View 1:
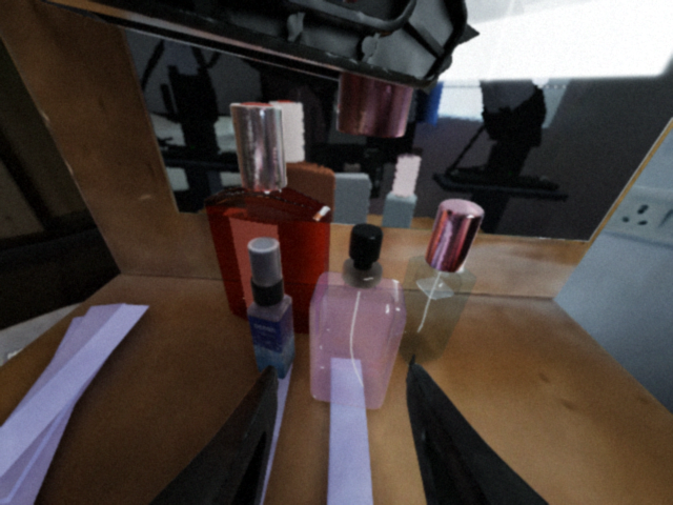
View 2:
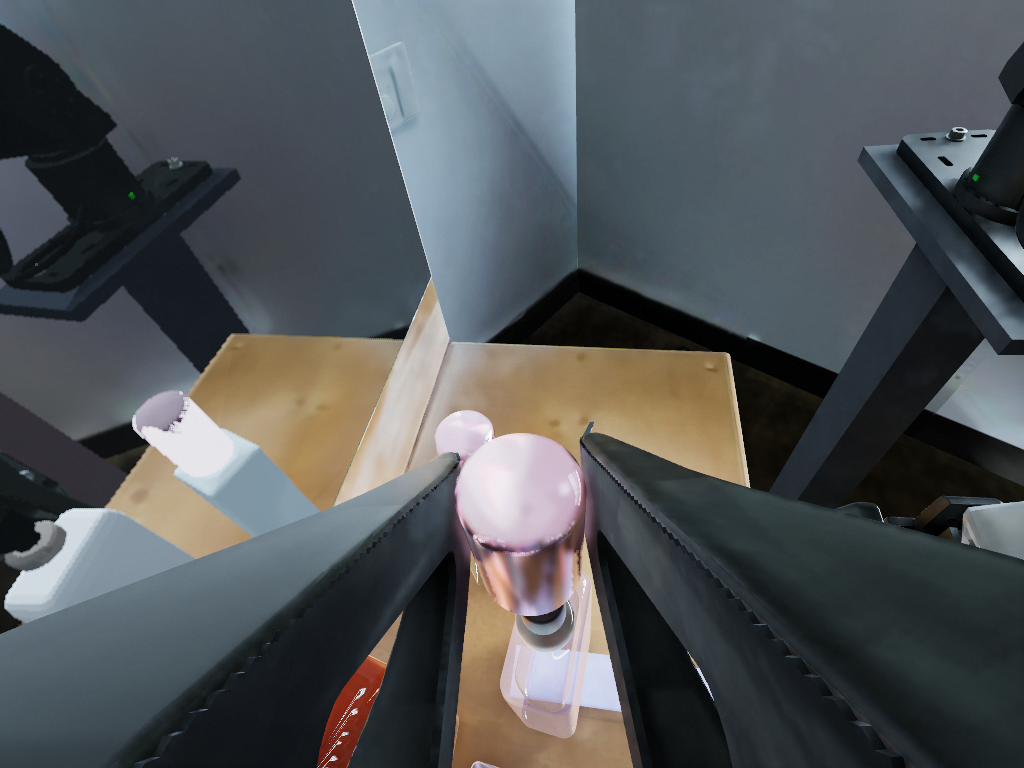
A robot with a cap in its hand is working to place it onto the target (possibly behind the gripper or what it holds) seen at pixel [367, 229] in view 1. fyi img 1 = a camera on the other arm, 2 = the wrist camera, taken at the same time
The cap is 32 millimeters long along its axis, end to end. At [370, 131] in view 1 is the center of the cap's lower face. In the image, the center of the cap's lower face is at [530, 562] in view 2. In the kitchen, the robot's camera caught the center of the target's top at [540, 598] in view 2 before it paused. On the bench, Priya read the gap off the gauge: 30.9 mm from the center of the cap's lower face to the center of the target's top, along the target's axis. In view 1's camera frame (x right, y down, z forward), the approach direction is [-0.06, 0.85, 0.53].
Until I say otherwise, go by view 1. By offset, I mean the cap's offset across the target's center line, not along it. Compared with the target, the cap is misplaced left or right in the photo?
Left
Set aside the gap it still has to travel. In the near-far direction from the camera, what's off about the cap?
It's too near the camera.
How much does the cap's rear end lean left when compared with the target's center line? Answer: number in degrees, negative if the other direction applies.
0.0
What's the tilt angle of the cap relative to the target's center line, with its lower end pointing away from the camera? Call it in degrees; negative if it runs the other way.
1.4
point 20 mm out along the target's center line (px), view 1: [375, 171]
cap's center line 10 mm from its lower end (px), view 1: [375, 88]
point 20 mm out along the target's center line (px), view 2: [534, 567]
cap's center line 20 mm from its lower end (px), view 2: [523, 516]
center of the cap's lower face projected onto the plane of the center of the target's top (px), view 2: [541, 611]
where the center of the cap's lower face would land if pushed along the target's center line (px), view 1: [358, 230]
